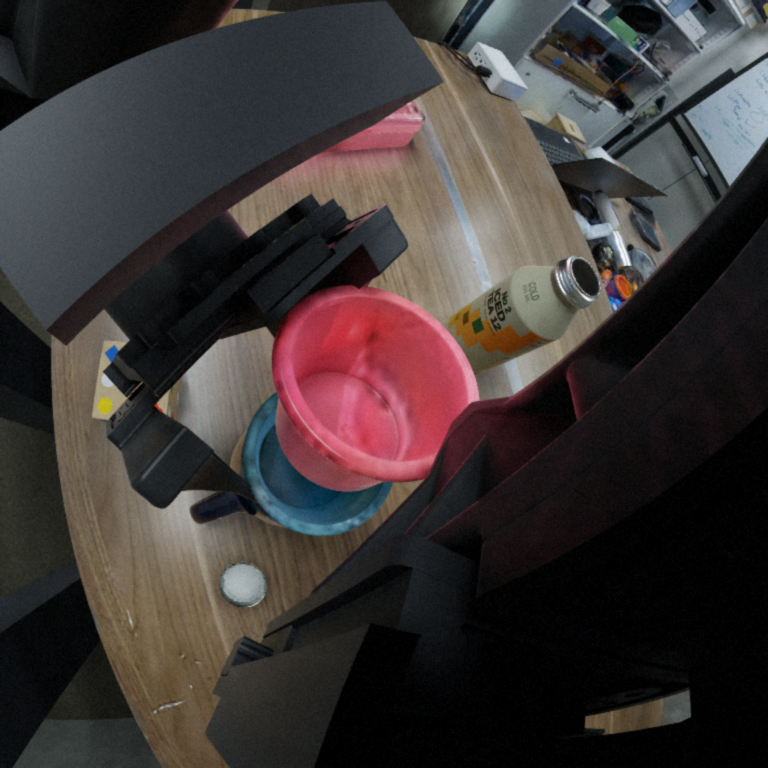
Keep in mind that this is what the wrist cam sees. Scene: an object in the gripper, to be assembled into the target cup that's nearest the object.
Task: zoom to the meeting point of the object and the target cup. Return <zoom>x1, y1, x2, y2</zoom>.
<zoom>170, 250, 510, 590</zoom>
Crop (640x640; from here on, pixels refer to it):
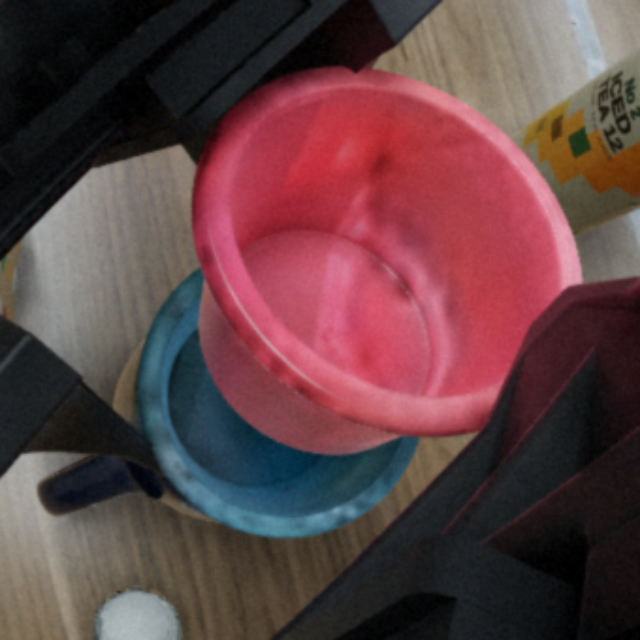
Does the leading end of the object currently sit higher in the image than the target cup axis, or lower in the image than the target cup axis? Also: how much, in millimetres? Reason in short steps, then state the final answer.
Leading end at (319, 336), target cup at (289, 388)
Gap along the axis ≈ 30.9 mm
Pushed straight in, it lands at (285, 351)
Its miss has a component of 37.1 px toward the top of the picture
Scale that way ≈ 3.94 px/mm
Offset = 37.1 / 3.94 = 9.4 mm
Final answer: Higher, 9.4 mm
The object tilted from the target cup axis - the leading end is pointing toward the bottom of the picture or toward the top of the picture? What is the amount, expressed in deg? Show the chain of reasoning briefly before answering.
Leading end at (319, 336)
30 mm back along its center line: (372, 269)
If it were straight, that would be at (367, 315)
The difference has a component of 47.2 px toward the top of the picture
At about 5.49 px/mm, that's 47.2 / 5.49 = 8.6 mm
Its tail end leans asin(8.6 / 30) = 17° that way, so its leading end points toward the bottom of the picture
Final answer: Down, 17°
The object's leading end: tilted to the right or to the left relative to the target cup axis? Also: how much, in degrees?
Left, 3°
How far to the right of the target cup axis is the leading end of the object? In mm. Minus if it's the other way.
-1.1
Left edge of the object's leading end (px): (197, 325)
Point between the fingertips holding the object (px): (573, 317)
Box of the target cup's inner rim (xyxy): [162, 263, 407, 517]
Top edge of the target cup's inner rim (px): (293, 262)
